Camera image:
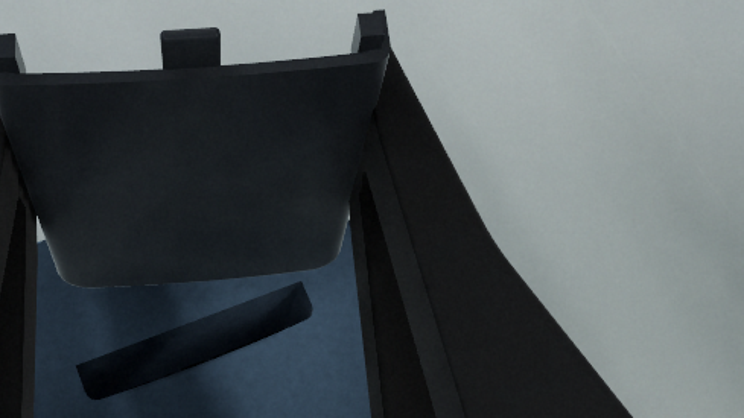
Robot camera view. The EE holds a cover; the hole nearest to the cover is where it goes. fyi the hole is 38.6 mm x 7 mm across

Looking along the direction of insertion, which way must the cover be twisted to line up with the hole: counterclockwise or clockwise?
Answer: counterclockwise

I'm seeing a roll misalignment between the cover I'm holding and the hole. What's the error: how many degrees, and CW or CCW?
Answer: 17° CW

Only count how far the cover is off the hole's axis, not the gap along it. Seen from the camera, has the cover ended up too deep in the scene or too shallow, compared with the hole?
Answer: Too deep

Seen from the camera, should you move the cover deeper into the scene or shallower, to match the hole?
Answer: Shallower

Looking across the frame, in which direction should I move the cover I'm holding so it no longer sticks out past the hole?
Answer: To the right.

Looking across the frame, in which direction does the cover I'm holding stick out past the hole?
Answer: To the left.

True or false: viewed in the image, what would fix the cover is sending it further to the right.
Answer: True

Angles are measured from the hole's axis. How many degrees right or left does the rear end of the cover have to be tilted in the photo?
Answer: 3° right.

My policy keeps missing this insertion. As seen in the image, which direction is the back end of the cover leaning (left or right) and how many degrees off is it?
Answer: Left, 3 degrees

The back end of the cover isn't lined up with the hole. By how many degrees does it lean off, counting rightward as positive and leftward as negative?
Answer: -3°
